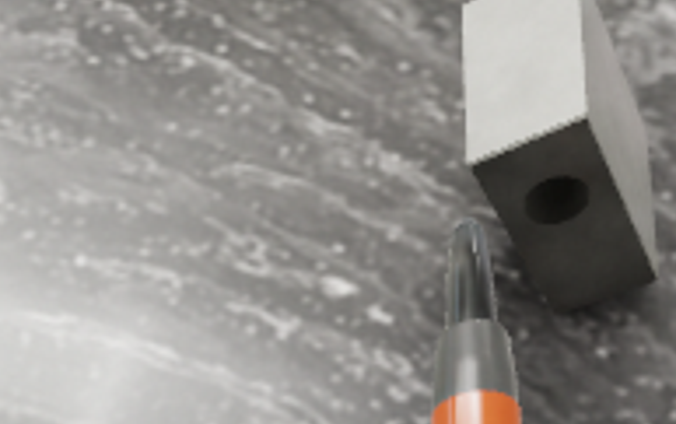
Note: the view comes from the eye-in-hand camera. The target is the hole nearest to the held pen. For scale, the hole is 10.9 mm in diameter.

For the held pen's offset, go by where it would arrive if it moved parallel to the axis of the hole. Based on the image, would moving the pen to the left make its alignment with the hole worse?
Yes

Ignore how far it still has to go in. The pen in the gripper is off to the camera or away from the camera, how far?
To the camera, 6.3 mm.

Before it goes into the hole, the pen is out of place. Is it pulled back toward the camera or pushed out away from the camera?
Pulled back
